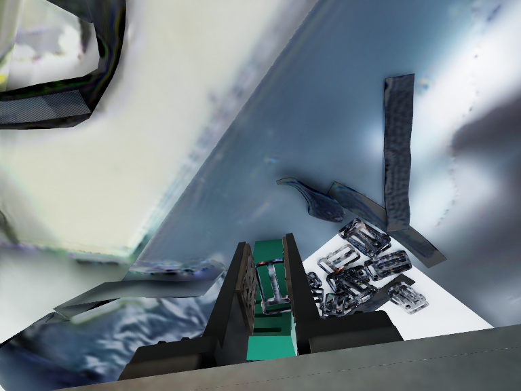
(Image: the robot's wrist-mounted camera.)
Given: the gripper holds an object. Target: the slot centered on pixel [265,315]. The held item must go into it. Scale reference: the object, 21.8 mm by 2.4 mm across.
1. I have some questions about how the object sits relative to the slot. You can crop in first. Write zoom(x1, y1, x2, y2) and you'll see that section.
zoom(220, 210, 360, 350)
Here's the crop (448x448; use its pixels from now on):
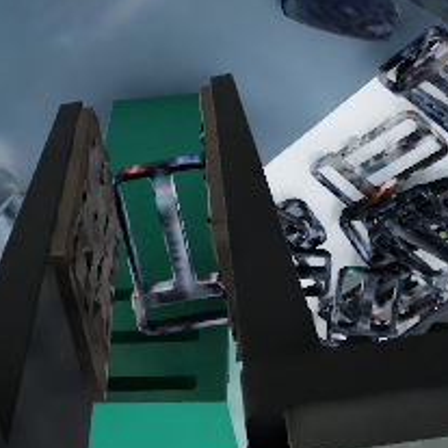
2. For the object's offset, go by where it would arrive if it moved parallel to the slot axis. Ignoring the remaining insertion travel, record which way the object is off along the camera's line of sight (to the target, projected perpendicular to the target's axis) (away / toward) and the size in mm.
Toward, 5.3 mm
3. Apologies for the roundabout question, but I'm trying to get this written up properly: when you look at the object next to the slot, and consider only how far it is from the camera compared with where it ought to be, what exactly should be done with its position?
Move it farther from the camera
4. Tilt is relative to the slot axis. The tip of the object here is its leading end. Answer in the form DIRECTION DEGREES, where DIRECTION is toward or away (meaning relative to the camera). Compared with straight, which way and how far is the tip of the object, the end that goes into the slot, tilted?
toward 13
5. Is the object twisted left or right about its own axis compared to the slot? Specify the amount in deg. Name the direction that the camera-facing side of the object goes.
9° right
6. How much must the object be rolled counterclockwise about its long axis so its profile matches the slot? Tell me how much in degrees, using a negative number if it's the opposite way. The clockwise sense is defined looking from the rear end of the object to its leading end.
-9
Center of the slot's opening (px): [144, 336]
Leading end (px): [195, 325]
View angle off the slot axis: 39°
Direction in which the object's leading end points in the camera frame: [0.22, 0.94, 0.26]
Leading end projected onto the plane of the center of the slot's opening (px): [200, 342]
